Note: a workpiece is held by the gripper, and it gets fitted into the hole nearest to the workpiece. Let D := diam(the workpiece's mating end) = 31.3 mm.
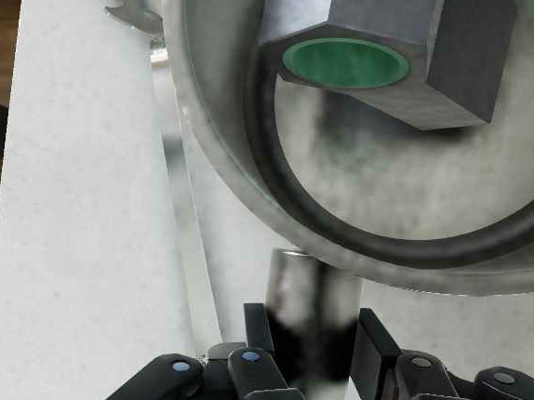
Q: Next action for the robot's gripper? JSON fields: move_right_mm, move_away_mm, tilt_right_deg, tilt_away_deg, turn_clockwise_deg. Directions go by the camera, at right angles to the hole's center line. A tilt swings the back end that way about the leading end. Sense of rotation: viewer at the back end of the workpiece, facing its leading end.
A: {"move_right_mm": -3.8, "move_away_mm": 7.5, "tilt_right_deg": -3, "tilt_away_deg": -4, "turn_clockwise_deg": 0}
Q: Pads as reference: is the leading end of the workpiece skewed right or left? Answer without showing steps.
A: right
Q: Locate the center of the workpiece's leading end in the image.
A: (319, 251)
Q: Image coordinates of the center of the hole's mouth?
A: (343, 66)
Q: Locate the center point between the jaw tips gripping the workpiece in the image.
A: (303, 330)
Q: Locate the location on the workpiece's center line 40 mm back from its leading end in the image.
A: (302, 366)
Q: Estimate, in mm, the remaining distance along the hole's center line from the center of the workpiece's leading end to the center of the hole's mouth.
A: 61.0 mm
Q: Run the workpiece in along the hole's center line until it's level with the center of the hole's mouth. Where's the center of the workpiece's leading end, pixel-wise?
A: (357, 57)
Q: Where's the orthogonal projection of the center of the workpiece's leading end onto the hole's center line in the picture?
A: (307, 249)
